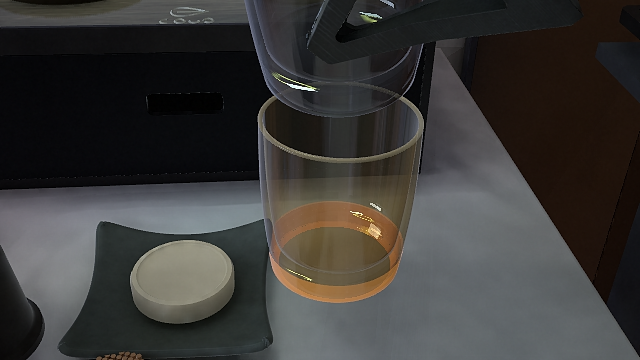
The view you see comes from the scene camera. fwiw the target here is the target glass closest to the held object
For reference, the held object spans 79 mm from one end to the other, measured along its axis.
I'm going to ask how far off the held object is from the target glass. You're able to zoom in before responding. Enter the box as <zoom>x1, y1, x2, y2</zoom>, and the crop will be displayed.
<zoom>180, 0, 500, 320</zoom>
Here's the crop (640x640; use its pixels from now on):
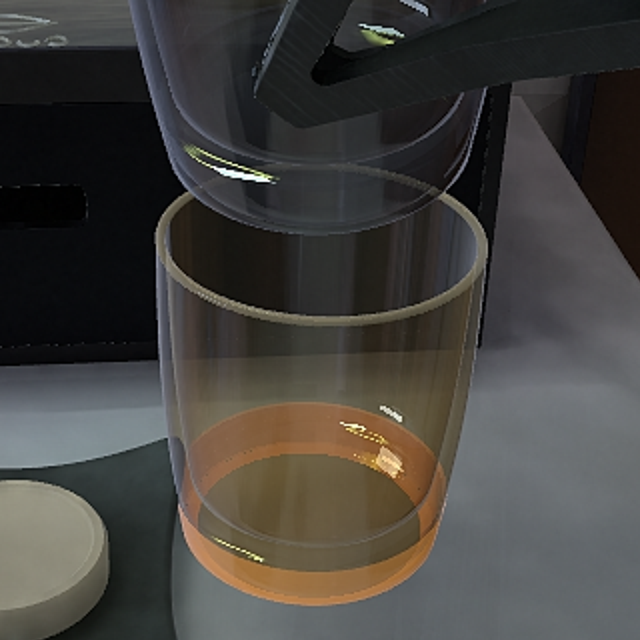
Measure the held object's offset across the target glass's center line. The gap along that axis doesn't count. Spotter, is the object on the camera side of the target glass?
Yes
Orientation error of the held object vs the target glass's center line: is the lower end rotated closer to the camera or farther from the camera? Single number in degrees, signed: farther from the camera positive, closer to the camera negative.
13
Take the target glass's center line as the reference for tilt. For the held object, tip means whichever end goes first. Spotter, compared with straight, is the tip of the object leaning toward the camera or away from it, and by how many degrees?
Away from the camera, 13°
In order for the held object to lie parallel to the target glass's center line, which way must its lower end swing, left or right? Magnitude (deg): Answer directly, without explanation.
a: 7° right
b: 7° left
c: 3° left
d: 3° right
c
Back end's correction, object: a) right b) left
a
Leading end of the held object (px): x=318, y=140
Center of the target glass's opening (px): x=322, y=233
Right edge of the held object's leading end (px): x=470, y=140
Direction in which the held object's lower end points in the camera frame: [0.03, 0.69, 0.72]
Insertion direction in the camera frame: [-0.02, 0.83, 0.55]
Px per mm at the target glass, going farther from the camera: 2.2
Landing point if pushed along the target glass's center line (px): x=314, y=239
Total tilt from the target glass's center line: 13°
